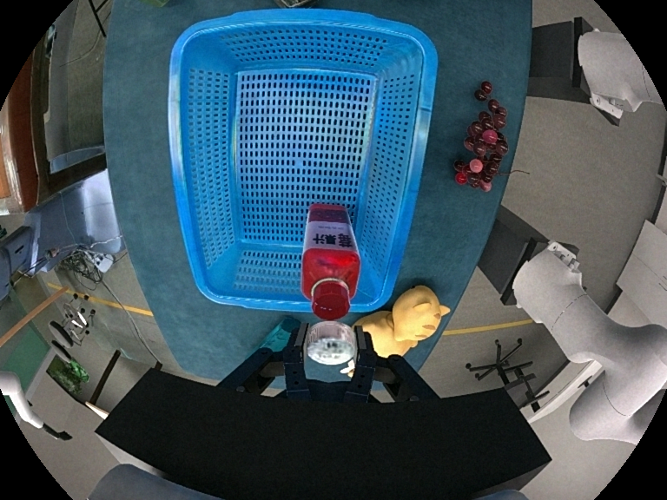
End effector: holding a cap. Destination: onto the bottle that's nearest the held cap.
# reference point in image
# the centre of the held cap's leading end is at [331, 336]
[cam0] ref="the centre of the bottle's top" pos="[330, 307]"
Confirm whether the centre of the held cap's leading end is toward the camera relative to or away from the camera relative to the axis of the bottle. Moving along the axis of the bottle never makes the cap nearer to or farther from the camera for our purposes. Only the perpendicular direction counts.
away
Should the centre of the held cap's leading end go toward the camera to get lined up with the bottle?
yes
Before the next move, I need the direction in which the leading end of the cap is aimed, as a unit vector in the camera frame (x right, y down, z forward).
[0.03, -0.53, 0.85]
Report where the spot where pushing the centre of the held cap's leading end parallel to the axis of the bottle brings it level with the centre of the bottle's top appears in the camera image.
[330, 317]
